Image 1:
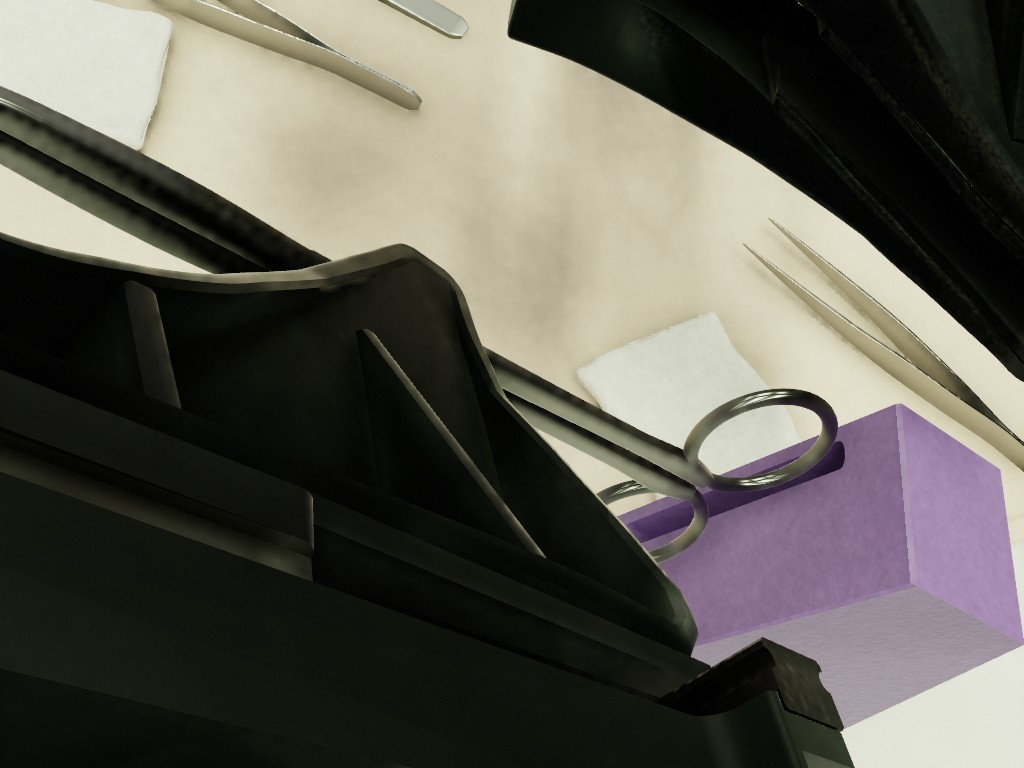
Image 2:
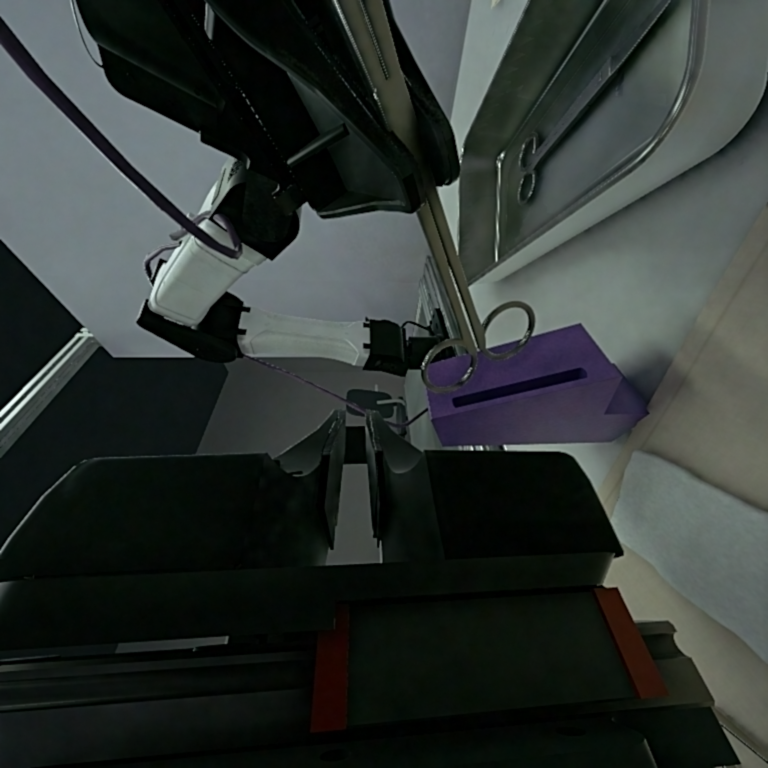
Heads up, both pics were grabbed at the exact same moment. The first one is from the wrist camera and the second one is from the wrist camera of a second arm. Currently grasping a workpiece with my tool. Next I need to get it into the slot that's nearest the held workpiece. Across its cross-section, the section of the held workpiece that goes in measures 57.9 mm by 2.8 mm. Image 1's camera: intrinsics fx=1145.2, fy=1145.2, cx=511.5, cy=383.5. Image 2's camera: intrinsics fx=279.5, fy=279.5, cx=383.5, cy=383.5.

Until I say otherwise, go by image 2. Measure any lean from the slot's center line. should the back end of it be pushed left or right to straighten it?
right
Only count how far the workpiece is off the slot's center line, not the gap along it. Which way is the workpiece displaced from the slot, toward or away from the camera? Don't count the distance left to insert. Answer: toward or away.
away
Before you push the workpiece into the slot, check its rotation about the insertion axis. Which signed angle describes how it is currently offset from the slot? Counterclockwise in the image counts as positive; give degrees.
+17.5°
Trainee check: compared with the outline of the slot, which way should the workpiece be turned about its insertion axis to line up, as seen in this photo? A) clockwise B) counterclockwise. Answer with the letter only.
A
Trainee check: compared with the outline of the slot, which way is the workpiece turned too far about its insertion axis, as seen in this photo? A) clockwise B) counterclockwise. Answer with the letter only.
B
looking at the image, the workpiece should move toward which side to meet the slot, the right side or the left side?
the right side
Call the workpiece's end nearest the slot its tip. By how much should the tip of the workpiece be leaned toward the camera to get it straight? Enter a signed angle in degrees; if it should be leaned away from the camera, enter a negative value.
-4.1°
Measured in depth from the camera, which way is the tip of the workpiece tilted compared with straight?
Toward the camera
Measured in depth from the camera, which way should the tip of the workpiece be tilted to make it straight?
Away from the camera
